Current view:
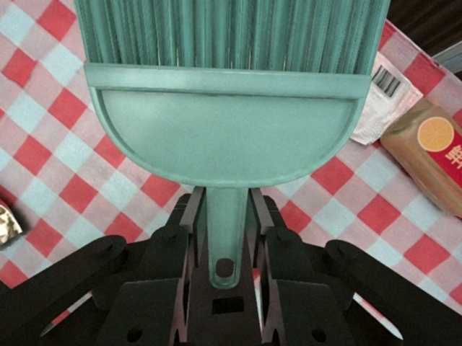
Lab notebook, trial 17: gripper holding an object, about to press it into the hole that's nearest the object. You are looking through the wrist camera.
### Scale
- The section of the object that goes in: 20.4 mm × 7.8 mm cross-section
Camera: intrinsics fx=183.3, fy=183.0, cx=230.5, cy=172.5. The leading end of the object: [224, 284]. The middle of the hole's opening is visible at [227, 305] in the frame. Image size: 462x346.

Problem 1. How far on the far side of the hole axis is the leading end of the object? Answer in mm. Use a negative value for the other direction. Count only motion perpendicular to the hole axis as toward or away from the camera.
-1

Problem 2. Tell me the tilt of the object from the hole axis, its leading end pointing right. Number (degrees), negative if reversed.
-10

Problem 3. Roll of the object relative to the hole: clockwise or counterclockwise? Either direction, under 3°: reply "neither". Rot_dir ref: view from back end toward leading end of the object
neither

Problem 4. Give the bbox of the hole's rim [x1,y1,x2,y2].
[211, 295, 244, 314]

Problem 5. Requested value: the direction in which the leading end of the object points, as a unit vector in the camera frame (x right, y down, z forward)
[-0.04, 0.93, 0.36]

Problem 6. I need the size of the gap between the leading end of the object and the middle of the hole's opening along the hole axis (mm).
23

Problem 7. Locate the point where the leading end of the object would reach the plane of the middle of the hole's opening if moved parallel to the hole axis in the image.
[228, 305]

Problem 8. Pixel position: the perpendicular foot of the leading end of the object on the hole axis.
[223, 283]

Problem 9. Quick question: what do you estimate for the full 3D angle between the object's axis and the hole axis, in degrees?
10
